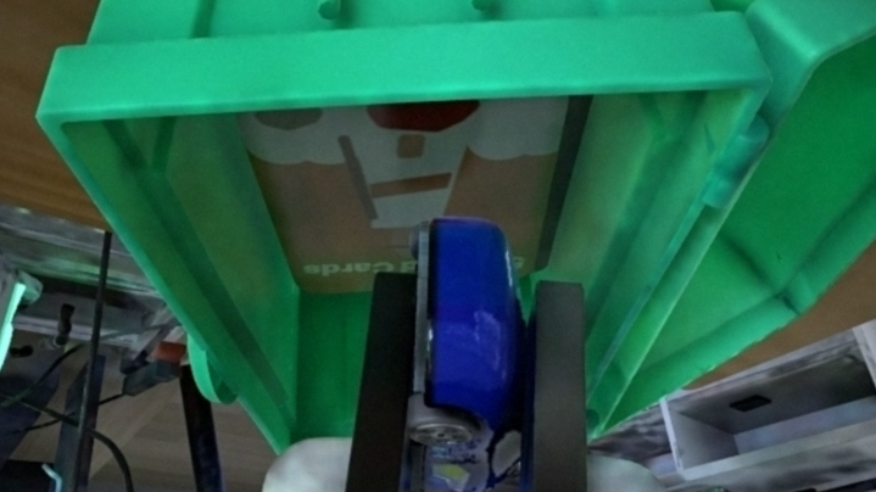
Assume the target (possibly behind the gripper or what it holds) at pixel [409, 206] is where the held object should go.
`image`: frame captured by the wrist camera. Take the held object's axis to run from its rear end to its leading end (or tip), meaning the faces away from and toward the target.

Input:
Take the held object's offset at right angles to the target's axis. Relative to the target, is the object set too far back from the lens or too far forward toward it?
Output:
Too far forward toward the lens, 2 mm.
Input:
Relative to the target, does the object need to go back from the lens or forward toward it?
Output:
Back from the lens, 2 mm.
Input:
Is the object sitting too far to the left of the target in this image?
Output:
No
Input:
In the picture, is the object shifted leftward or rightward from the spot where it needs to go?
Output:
It's shifted rightward.
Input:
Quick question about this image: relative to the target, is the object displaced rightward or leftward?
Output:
It's displaced rightward.
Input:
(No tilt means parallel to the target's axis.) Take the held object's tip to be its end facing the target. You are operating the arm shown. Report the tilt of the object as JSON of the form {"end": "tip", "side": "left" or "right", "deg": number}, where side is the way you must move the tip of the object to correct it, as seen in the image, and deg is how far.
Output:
{"end": "tip", "side": "left", "deg": 6}
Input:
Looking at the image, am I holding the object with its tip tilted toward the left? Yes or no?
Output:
No
